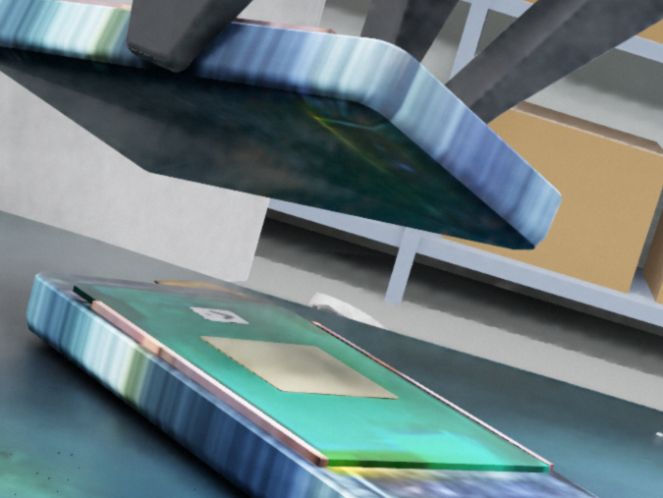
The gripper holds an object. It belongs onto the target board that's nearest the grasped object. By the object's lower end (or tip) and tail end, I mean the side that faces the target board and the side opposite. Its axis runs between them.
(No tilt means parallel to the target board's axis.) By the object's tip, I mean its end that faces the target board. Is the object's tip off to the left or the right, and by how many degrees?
The left, 9°

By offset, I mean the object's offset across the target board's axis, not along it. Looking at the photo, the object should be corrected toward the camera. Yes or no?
Yes

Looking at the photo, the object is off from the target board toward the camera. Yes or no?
No

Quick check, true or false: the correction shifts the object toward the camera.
True

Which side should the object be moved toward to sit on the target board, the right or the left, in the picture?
right

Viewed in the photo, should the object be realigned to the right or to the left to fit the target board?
Right

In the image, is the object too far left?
Yes

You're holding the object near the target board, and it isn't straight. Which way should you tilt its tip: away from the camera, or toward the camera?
away
